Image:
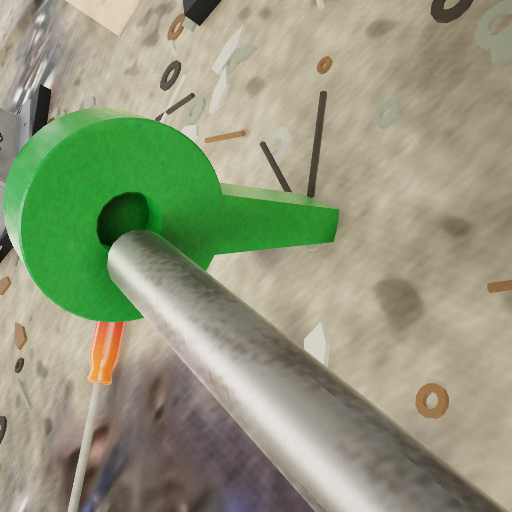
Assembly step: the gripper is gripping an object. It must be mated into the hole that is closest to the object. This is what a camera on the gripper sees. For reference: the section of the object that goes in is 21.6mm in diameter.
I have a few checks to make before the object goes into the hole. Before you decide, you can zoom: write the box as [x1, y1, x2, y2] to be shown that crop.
[40, 170, 260, 390]
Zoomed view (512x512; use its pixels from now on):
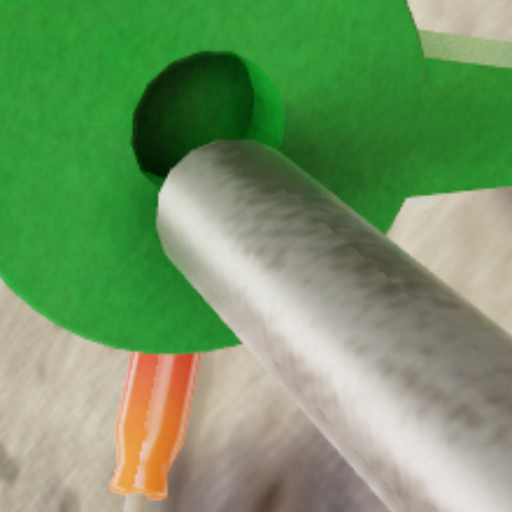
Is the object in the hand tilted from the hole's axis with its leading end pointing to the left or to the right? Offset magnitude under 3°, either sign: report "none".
none
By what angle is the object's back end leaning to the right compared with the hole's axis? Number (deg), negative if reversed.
0.4
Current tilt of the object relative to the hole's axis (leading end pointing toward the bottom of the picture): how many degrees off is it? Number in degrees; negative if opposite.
-1.1
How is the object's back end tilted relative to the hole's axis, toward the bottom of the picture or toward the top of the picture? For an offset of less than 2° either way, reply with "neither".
neither
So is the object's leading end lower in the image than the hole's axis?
yes
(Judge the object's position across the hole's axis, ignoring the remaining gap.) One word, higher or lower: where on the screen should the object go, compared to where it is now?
higher
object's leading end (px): [224, 205]
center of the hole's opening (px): [209, 128]
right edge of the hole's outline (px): [285, 116]
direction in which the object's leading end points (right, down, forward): [-0.50, -0.32, 0.80]
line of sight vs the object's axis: 28.1°
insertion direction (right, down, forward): [-0.50, -0.31, 0.81]
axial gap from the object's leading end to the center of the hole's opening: 5.8 mm
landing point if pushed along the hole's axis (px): [211, 193]
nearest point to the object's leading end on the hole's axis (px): [223, 139]
